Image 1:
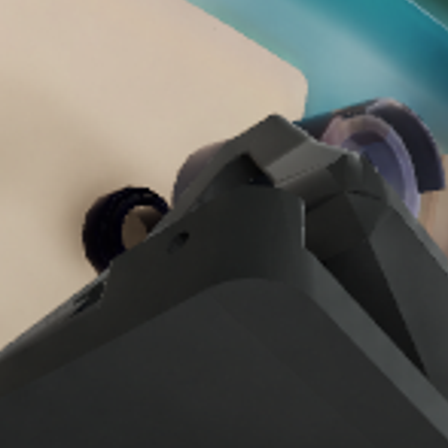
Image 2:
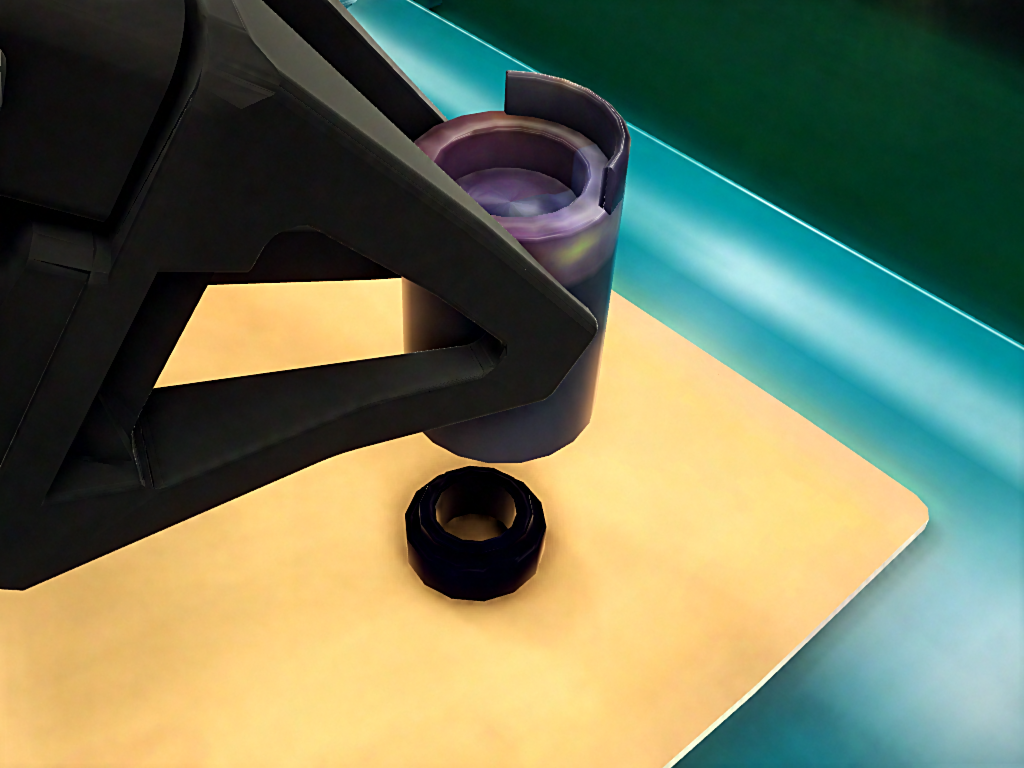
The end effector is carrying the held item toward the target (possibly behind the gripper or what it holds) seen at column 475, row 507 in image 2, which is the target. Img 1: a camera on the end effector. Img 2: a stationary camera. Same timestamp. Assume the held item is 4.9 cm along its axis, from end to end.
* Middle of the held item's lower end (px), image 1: (224, 210)
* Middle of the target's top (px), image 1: (147, 234)
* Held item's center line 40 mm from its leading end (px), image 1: (360, 185)
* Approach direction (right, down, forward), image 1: [-0.62, 0.24, 0.74]
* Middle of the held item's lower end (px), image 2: (500, 394)
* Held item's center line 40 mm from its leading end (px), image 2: (511, 188)
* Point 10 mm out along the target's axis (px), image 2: (476, 469)
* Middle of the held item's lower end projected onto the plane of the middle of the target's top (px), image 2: (495, 502)
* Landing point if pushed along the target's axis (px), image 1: (155, 223)
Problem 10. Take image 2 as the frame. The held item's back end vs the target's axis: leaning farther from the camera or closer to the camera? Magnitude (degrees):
Closer, 1°
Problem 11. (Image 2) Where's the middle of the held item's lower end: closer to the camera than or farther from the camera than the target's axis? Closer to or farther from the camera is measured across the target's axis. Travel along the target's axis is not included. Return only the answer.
Farther
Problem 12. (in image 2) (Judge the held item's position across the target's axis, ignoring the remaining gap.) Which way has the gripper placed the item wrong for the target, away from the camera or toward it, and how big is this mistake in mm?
Away from the camera, 1.2 mm.
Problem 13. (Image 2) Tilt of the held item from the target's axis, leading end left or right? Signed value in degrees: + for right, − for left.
-1
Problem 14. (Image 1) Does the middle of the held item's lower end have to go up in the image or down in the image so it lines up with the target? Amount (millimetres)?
Down, 2.3 mm
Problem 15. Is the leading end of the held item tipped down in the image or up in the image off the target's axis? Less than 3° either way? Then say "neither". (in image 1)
neither
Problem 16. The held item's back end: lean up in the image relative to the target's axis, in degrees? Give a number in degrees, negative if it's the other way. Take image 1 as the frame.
-1
